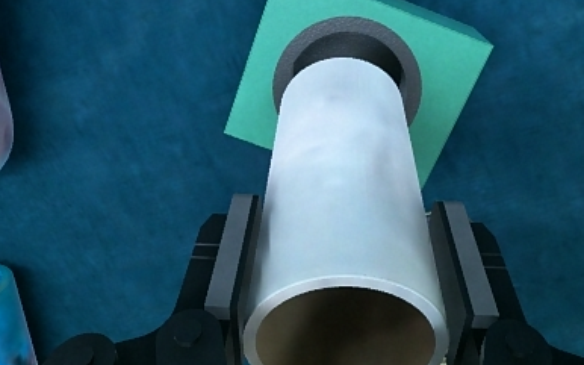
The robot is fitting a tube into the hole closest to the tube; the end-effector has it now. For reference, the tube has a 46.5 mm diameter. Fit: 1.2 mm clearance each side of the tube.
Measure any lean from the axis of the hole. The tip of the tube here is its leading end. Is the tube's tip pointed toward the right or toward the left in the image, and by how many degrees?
Toward the left, 2°
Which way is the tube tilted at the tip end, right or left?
Left
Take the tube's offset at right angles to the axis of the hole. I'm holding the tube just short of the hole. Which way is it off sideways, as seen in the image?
Left.
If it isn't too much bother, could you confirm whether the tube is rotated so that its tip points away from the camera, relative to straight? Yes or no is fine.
No
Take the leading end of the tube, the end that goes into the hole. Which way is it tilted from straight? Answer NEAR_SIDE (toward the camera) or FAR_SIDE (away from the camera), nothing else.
NEAR_SIDE
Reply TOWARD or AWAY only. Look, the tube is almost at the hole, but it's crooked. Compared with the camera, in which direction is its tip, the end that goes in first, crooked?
TOWARD
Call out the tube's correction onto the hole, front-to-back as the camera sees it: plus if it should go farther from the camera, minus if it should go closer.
-3.1 mm
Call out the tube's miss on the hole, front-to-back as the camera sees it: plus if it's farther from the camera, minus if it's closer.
+3.1 mm
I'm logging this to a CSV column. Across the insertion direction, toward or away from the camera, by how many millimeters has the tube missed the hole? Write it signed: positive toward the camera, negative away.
-3.1
